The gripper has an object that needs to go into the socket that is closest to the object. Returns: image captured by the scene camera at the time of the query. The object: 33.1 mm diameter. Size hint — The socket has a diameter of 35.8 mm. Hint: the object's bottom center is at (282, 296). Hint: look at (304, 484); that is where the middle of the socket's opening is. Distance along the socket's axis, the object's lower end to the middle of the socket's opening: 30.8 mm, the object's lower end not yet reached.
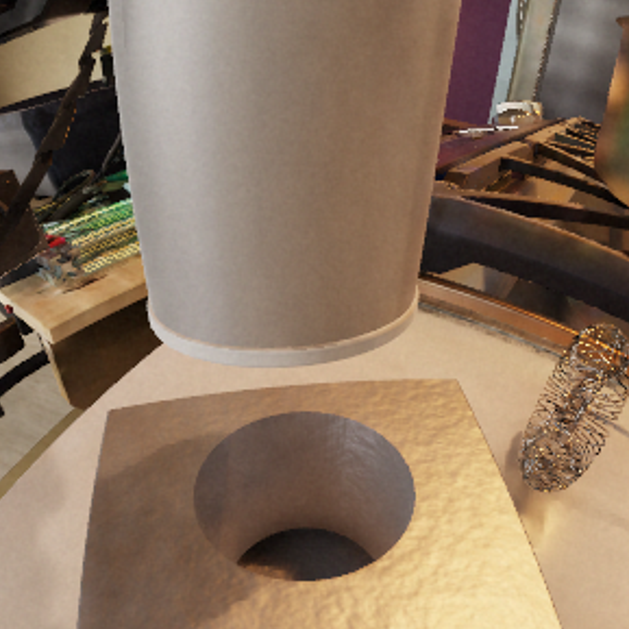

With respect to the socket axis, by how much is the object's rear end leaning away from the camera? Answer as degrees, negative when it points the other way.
1

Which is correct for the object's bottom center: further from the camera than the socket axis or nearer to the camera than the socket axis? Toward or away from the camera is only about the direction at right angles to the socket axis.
Further

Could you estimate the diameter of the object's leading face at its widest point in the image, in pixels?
266 px

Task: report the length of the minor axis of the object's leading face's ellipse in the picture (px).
121 px

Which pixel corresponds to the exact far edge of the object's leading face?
(284, 248)

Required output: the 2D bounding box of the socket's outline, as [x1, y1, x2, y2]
[193, 411, 415, 580]

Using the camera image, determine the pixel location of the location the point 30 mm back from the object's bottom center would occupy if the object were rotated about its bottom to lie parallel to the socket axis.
(282, 57)

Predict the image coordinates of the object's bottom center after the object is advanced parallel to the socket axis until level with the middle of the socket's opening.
(288, 462)
